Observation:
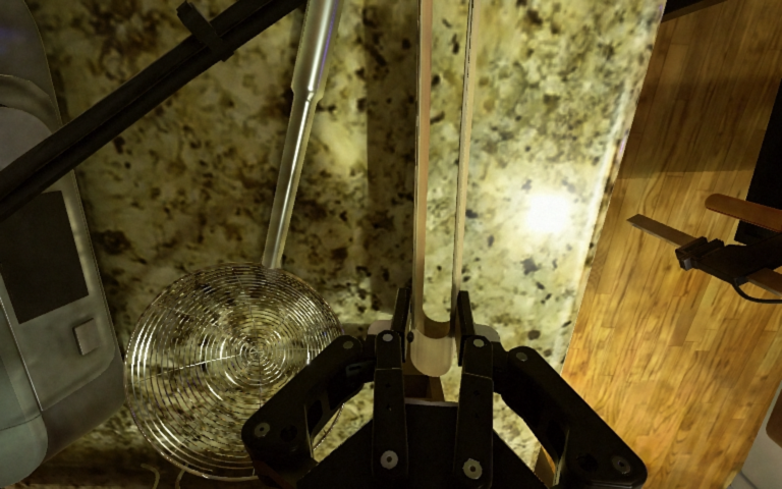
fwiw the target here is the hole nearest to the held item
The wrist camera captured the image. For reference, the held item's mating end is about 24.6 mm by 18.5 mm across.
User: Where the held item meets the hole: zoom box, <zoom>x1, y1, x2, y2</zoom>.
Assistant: <zoom>350, 220, 550, 420</zoom>
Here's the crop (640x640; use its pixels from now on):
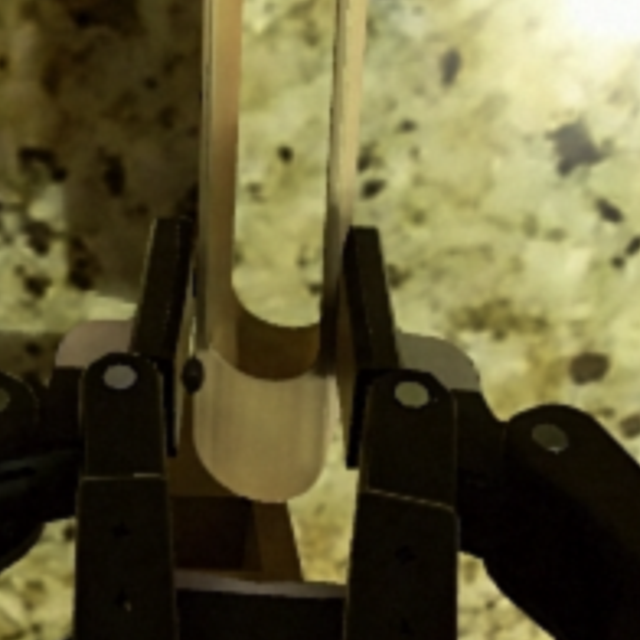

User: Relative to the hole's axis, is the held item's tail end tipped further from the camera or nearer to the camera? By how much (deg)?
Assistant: Further, 0.2 degrees

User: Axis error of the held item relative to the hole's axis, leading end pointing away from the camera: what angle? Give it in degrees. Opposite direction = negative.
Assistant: -0.2

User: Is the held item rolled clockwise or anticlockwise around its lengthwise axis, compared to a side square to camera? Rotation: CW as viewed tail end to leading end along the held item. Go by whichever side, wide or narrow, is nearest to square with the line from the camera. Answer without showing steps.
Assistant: Clockwise

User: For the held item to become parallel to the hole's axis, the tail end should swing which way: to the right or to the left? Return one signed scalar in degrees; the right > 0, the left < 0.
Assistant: 3.7

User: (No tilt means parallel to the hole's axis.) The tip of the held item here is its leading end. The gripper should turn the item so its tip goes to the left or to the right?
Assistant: So the tip goes to the left.

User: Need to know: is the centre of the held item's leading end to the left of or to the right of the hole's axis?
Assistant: Right

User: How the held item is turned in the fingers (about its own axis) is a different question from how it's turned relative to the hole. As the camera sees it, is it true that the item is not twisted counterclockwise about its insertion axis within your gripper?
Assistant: Yes

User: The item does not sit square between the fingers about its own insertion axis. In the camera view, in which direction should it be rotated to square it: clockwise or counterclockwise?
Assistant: Counterclockwise

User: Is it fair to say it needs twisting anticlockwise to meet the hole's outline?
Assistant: Yes

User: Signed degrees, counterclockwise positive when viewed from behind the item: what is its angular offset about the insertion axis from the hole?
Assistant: -20.4

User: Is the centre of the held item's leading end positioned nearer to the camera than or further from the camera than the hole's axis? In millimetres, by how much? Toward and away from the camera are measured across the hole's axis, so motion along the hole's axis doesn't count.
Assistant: Further, 5 mm

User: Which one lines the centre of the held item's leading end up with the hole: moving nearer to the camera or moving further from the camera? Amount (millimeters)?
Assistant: Nearer, 5 mm
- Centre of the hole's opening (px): (191, 530)
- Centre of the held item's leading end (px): (265, 469)
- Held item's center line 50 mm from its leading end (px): (276, 236)
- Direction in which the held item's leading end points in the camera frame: [0.00, 0.94, 0.34]
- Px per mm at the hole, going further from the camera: 3.8
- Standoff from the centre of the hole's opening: 13 mm
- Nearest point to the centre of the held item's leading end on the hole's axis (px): (196, 475)
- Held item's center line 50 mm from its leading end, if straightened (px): (294, 238)
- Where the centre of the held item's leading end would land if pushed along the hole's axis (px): (259, 524)
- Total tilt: 3.7 degrees
